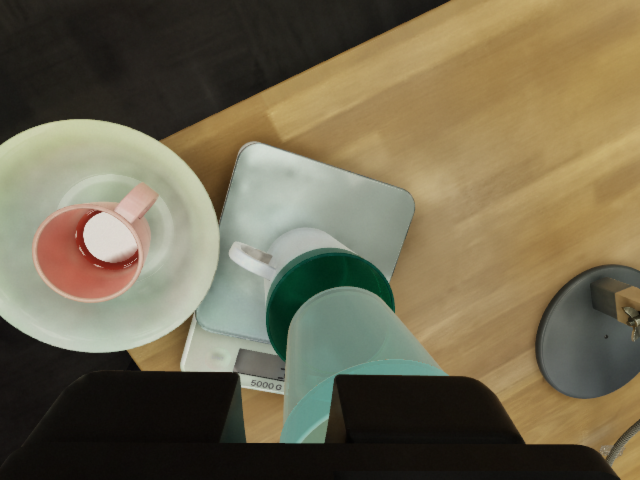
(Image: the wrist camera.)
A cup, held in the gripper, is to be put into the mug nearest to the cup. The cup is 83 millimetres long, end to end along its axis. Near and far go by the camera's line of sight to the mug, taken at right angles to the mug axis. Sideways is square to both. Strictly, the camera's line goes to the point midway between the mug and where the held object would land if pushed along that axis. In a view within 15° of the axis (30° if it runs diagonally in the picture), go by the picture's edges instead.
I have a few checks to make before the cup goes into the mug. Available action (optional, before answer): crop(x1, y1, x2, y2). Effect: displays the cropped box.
crop(180, 220, 440, 480)
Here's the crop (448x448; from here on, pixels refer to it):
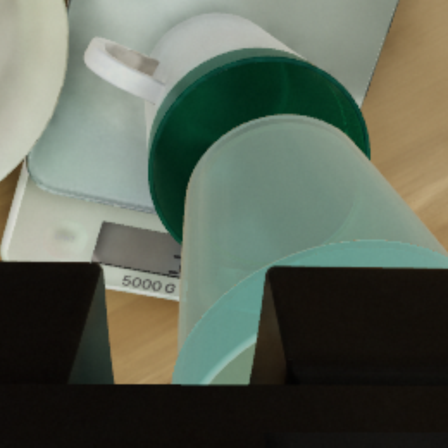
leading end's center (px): [276, 192]
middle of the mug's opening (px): [263, 167]
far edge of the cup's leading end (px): [312, 253]
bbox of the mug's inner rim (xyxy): [153, 61, 366, 266]
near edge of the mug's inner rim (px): [211, 76]
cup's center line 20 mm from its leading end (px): [291, 234]
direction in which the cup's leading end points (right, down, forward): [-0.16, -0.38, 0.91]
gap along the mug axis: 19 mm
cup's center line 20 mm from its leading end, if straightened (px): [294, 223]
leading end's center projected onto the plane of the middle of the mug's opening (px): [262, 167]
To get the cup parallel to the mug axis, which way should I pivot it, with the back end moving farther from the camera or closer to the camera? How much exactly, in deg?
8° closer
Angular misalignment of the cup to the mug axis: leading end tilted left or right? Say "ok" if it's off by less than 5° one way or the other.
right
